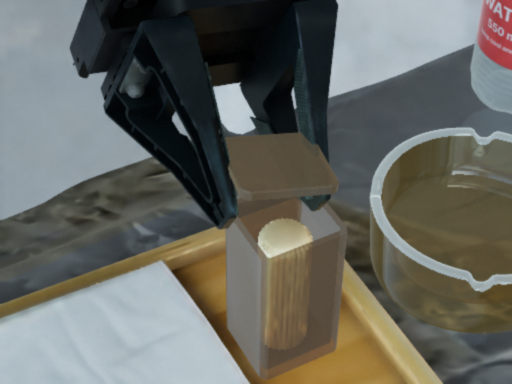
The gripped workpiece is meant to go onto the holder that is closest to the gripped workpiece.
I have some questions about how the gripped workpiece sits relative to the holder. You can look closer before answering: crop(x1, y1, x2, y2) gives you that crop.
crop(160, 130, 410, 380)
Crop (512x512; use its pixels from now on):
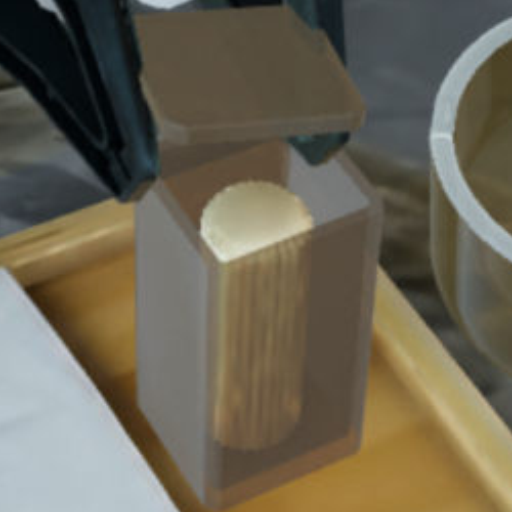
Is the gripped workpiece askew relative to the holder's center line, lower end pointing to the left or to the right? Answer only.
Left
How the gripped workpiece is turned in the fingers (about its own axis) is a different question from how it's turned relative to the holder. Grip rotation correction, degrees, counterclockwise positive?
+12°
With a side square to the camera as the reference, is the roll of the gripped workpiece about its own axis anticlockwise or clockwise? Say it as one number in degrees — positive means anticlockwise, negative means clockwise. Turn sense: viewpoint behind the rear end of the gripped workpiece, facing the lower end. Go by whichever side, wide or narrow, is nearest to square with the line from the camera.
21
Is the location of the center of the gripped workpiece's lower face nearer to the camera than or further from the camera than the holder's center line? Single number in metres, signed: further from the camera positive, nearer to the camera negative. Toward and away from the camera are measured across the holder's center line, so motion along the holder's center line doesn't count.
-0.0019
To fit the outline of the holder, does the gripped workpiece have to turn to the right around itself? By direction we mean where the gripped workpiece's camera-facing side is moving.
Yes
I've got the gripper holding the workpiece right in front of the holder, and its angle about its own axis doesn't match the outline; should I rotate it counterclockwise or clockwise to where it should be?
Rotate it 13° counterclockwise.
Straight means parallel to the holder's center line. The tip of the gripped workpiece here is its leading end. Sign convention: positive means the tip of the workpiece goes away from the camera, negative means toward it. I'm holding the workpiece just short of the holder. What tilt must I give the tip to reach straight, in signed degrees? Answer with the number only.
9
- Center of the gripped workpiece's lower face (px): (239,79)
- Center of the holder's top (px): (257,180)
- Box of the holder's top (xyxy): [124, 90, 393, 278]
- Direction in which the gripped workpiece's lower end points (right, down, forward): [-0.10, 0.81, 0.57]
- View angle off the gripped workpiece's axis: 56°
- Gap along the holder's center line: 0.0289 m
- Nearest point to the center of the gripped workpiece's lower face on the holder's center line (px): (261,73)
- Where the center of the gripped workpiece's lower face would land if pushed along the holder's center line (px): (236,186)
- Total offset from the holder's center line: 0.0044 m
